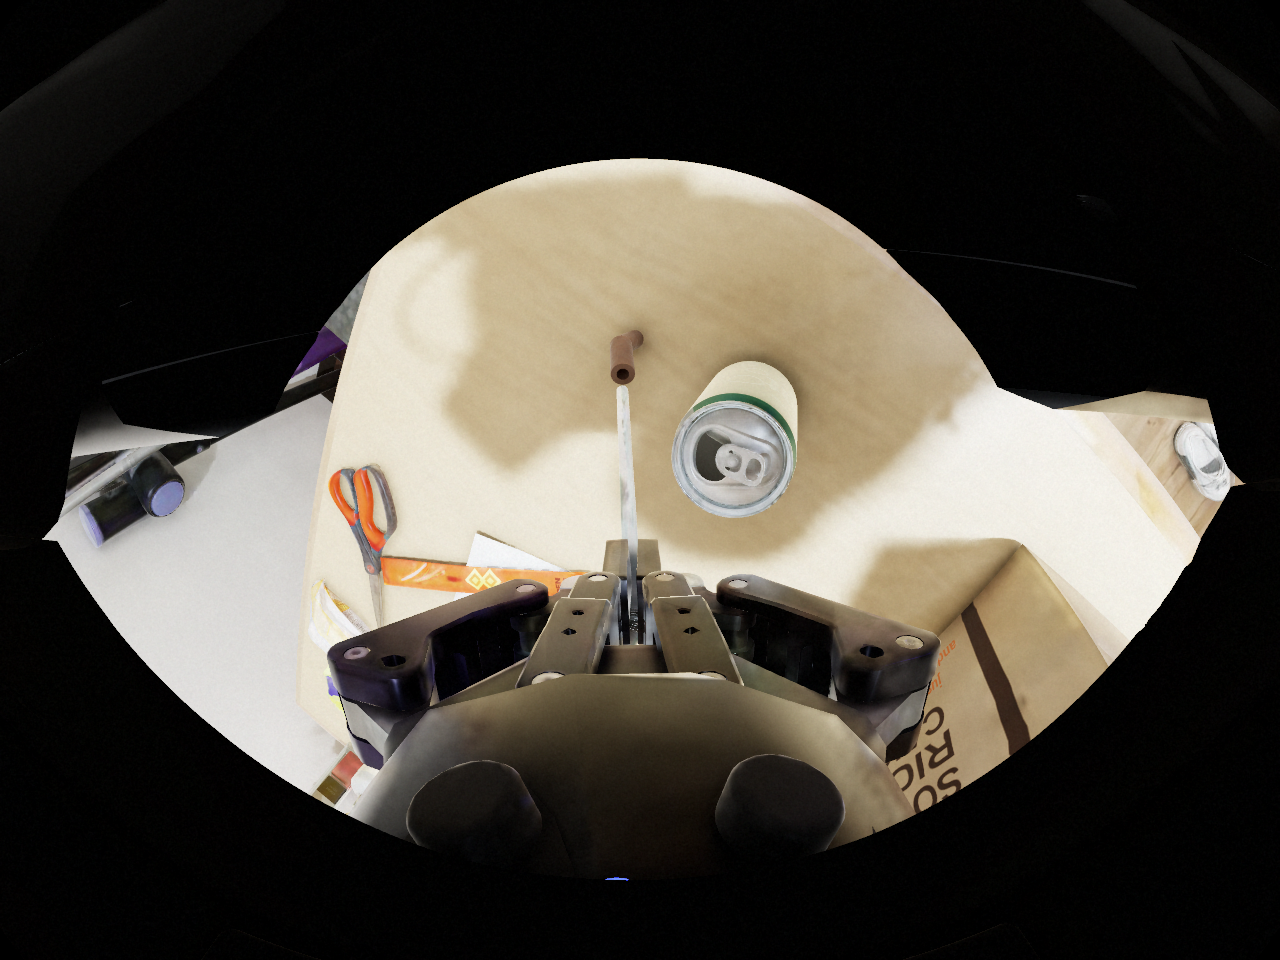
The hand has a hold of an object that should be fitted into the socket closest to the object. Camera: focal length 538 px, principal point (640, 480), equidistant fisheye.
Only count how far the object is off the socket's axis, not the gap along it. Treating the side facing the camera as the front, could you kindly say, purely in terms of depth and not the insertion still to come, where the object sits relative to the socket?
Behind it
